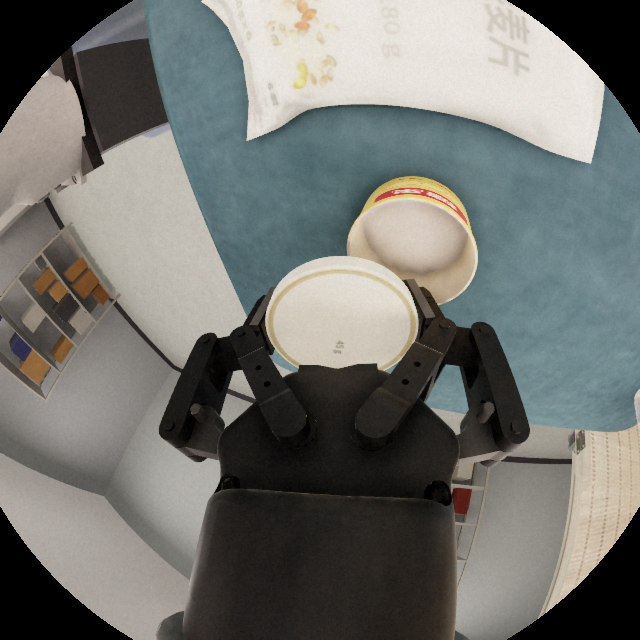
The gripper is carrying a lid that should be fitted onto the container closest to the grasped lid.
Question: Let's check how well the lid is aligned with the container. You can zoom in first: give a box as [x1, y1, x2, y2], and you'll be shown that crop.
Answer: [200, 100, 540, 440]
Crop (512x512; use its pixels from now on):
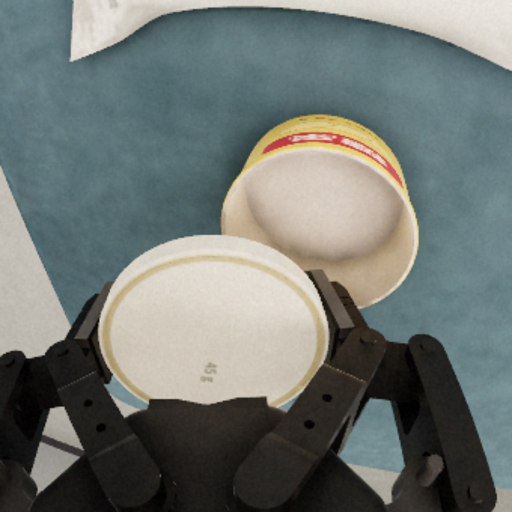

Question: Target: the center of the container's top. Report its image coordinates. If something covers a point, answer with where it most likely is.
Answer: (318, 242)

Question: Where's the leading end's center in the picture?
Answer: (213, 334)

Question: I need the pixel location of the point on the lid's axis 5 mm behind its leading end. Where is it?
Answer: (213, 344)

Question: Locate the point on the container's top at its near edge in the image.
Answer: (347, 151)

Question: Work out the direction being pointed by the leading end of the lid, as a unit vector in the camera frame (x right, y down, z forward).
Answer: [0.09, -0.66, 0.75]

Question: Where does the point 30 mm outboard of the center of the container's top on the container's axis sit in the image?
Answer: (308, 300)

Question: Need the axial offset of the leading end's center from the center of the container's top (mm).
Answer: 34.5 mm

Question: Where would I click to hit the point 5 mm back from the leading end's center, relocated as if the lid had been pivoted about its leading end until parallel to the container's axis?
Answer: (209, 345)

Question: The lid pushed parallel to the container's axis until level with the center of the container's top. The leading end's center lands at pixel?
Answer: (238, 269)

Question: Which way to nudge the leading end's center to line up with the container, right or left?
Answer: right

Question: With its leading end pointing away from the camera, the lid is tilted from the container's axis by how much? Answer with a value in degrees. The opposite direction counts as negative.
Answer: +11

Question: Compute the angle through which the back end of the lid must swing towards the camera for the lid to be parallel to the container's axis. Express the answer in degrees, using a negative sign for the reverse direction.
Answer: -11

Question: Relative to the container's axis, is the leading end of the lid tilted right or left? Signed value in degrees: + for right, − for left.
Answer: -14

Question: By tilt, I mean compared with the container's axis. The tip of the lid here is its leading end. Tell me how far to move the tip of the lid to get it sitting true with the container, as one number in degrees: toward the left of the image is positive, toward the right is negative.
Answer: -14°

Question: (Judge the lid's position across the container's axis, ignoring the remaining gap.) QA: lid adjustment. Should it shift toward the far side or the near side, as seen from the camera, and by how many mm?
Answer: Near side, 23.7 mm

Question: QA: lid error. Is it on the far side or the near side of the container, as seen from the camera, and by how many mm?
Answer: Far side, 23.7 mm

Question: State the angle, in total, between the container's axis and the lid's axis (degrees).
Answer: 18 degrees
